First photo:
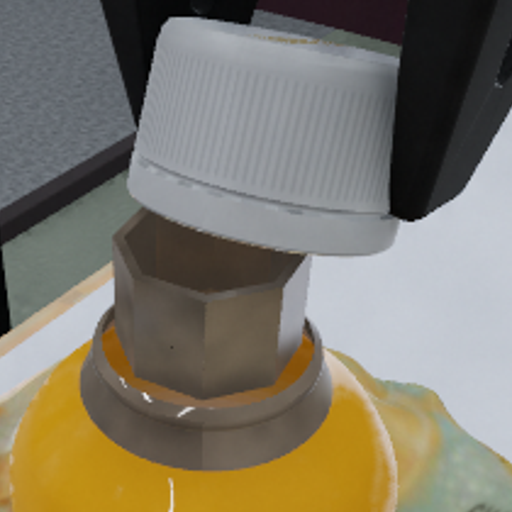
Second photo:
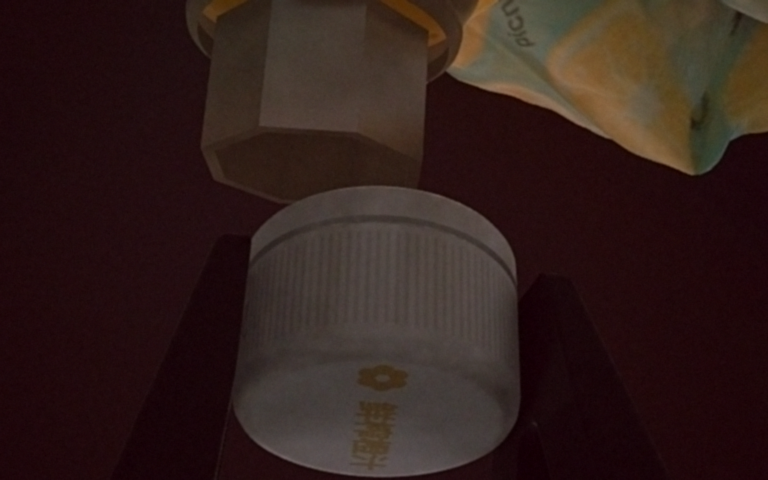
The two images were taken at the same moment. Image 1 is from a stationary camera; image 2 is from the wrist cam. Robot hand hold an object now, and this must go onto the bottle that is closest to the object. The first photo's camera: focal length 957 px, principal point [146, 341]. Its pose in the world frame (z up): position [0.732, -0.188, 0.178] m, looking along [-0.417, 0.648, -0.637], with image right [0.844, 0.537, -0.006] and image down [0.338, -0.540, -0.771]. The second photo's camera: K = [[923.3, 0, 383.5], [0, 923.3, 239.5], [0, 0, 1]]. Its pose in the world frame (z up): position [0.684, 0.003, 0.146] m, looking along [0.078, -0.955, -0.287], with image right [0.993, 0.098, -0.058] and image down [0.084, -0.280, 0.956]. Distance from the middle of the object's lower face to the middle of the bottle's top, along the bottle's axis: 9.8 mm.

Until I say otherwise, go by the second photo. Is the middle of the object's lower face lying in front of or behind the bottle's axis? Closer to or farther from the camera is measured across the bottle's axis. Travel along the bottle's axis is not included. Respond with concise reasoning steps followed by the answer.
The second photo: leading end at [380, 272], bottle at [313, 171]
The first photo: leading end at [259, 212], bottle at [212, 241]
Let g be the gap along the axis, d the offset away from the second photo's camera, and s the offset to the right in the second photo
s ≈ 8.5 mm
In the second photo it looks 10.9 mm out along the axis: 0.94 g + 0.35 d - 0.02 s = 10.9
In the first photo it looks 3.5 mm out along the axis: 0.83 g - 0.5 d - 0.24 s = 3.5
Solving: g = 9.8 mm, d = 5.2 mm
So: behind

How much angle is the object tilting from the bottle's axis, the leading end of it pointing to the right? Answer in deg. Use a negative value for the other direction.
-1

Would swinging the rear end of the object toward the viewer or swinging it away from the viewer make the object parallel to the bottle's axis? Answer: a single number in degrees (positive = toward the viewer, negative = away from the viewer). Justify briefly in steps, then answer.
If it were straight, the object would be seen about 75° from end-on
It's seen about 55° from end-on
Its rear end leans 75 - 55 = 20° toward the viewer, so its leading end points away from the viewer
So: -20
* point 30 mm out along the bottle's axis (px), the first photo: [222, 11]
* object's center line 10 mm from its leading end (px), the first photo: [279, 126]
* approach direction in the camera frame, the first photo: [0.01, 0.77, 0.64]
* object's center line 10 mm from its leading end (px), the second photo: [377, 346]
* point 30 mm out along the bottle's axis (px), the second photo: [290, 440]
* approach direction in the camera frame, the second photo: [0.06, -0.96, 0.29]
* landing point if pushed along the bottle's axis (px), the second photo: [385, 192]
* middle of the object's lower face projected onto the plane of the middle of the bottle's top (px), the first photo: [253, 281]

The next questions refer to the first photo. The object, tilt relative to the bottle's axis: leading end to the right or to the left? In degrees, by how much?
9° left
